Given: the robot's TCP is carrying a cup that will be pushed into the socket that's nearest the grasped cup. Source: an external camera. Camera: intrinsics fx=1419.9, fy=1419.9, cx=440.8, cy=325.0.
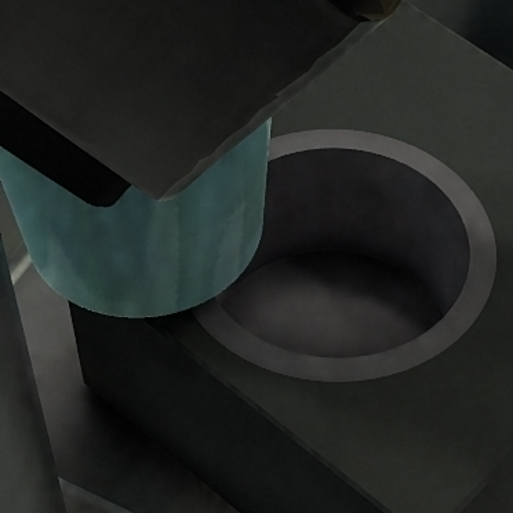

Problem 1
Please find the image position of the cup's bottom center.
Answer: [146, 227]
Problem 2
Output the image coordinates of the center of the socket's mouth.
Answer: [337, 247]
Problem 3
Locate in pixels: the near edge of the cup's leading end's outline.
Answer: [143, 322]
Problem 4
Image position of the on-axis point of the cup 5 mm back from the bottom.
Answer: [143, 207]
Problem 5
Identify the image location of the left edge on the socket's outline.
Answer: [200, 249]
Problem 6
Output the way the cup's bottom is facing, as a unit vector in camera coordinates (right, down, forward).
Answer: [-0.08, 0.58, 0.81]
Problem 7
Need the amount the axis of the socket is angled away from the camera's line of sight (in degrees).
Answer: 38°
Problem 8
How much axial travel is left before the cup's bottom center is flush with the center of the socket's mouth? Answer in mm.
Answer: 5.6 mm
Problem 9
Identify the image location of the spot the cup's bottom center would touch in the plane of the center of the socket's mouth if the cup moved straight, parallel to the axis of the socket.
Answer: [148, 248]
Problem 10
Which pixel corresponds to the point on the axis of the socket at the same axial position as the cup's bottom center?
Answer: [338, 226]
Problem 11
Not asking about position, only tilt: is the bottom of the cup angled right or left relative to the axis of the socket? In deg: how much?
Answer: Right, 1°
